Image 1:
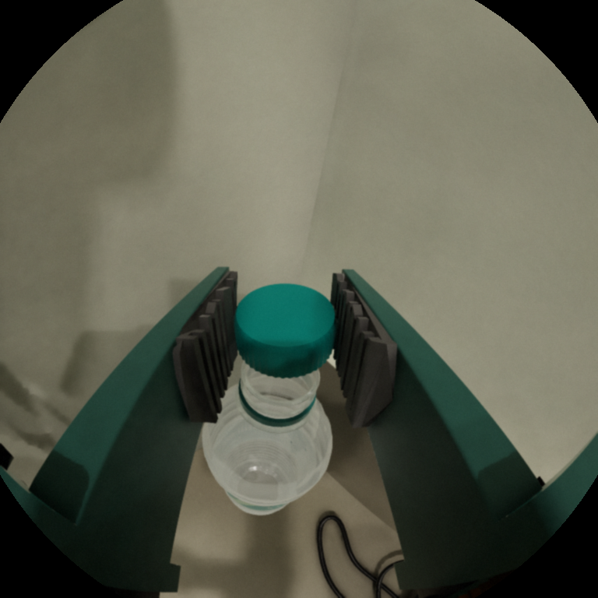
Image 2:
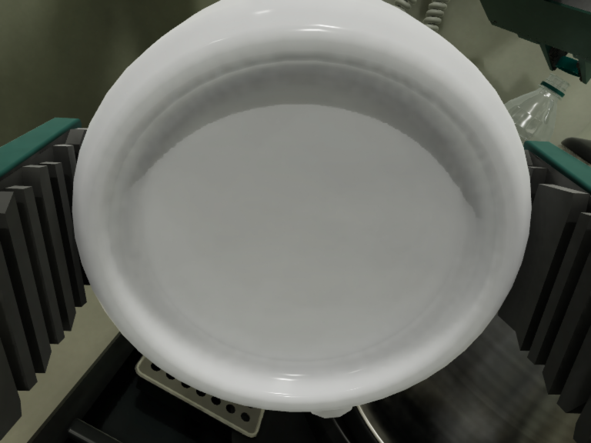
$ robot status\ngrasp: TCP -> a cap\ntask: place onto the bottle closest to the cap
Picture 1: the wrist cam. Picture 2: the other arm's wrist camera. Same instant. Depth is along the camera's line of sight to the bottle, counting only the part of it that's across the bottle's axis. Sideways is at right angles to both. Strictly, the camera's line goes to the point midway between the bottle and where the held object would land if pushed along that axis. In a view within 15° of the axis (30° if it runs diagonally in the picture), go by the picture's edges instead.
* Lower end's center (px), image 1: x=285, y=338
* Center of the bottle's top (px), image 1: x=281, y=369
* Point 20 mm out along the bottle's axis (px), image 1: x=289, y=328
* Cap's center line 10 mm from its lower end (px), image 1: x=285, y=315
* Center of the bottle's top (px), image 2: x=560, y=79
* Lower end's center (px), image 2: x=568, y=71
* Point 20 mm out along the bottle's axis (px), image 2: x=573, y=63
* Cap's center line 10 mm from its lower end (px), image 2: x=573, y=63
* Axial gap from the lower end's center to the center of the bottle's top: 11.1 mm
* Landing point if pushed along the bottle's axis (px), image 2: x=561, y=80
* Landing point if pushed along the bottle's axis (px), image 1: x=281, y=359
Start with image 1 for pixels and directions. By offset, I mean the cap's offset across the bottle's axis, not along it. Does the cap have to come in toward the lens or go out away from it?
in
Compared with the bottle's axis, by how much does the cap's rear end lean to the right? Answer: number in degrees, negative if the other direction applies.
-7.0
